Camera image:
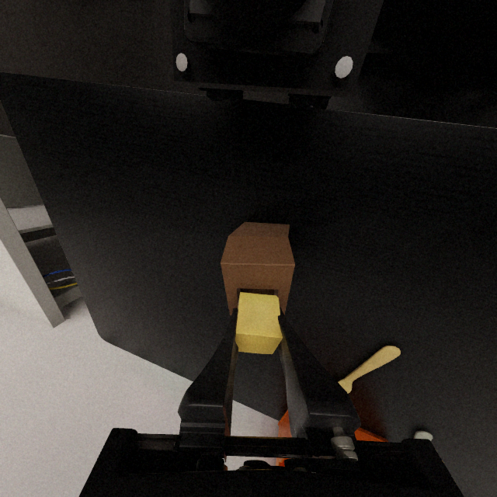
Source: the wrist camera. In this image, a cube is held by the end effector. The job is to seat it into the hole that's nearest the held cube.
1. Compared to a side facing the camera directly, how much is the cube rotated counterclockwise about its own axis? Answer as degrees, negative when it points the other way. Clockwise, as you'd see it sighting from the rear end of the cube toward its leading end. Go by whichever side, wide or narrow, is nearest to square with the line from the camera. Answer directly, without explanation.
-9

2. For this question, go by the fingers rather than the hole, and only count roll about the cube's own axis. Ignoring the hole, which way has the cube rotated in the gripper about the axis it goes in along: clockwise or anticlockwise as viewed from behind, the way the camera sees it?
clockwise

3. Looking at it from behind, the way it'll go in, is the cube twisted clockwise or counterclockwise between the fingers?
clockwise

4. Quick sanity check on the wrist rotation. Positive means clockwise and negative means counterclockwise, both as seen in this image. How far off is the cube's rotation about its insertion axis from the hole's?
8°

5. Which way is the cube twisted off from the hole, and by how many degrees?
Clockwise, 8°
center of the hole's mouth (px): x=257, y=301
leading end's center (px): x=256, y=304
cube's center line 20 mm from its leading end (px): x=256, y=325
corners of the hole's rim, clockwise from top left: x=236, y=288, x=278, y=289, x=275, y=312, x=238, y=311
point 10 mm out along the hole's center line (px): x=256, y=310
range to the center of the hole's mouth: 16.2 cm
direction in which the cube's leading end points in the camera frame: [0.03, -0.62, 0.79]
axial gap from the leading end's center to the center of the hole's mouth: 4.5 mm
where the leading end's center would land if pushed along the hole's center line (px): x=256, y=300
